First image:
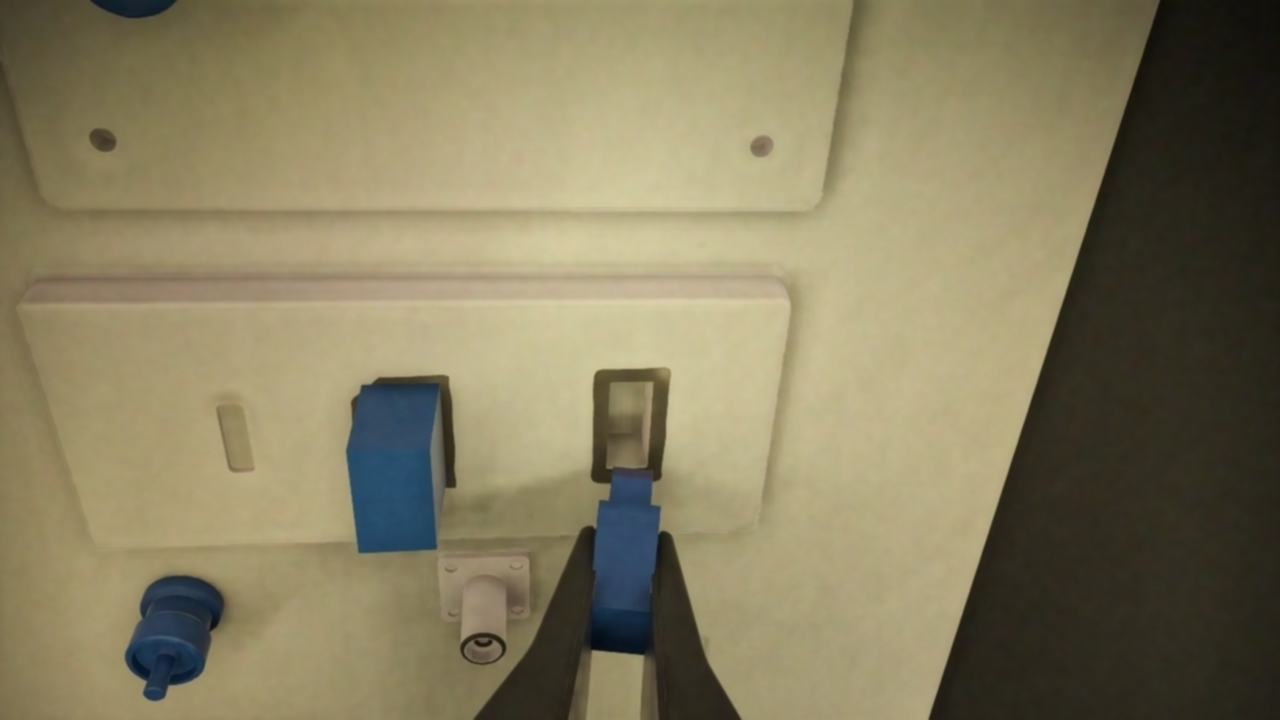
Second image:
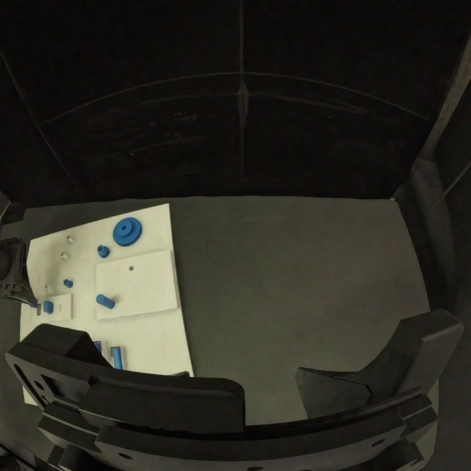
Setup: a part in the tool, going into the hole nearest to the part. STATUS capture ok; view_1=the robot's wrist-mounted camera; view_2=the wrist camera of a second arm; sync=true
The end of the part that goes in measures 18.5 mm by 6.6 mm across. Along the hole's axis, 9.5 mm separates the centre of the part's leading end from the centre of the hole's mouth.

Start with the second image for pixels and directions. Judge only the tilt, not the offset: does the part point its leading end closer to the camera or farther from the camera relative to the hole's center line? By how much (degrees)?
8° farther
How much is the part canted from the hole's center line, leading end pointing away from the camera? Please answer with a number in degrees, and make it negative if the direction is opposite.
8
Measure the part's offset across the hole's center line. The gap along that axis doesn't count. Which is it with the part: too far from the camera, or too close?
Too far from the camera, 3 mm.
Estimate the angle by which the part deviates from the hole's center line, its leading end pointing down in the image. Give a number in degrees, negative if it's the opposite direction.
4
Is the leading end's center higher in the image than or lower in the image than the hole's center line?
Higher
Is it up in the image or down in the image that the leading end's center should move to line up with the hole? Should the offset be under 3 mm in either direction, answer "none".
Down
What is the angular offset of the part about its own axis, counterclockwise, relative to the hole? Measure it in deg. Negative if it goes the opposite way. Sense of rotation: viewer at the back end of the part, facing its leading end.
-2
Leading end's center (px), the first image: (629, 509)
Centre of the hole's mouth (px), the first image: (629, 428)
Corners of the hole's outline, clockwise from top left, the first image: (609, 381), (655, 381), (648, 471), (605, 472)
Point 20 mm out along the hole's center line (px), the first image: (641, 509)
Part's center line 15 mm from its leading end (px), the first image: (622, 576)
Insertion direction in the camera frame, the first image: [-0.10, -0.57, 0.82]
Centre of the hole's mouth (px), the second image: (38, 309)
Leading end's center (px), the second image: (36, 303)
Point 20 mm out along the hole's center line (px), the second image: (32, 307)
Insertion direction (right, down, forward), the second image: [0.02, 0.49, 0.87]
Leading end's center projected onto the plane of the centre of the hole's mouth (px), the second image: (39, 305)
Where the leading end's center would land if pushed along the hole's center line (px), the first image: (624, 472)
